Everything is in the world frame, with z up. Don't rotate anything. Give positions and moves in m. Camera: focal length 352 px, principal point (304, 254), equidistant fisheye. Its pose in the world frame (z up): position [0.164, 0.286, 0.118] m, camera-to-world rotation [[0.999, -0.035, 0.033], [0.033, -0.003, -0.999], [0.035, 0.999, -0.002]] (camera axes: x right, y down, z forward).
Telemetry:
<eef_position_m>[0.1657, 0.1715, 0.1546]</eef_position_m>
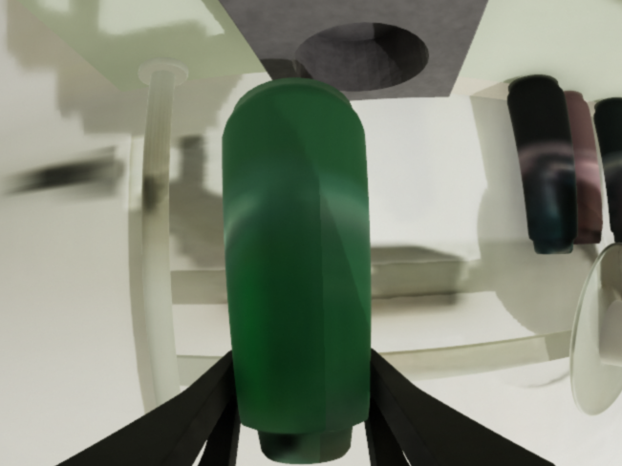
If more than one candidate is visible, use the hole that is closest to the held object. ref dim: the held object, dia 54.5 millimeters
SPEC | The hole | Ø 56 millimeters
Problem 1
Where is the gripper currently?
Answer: [0.1657, 0.1715, 0.1546]
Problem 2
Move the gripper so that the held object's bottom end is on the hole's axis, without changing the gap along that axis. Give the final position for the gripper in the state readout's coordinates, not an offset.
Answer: [0.1942, 0.1780, 0.1546]
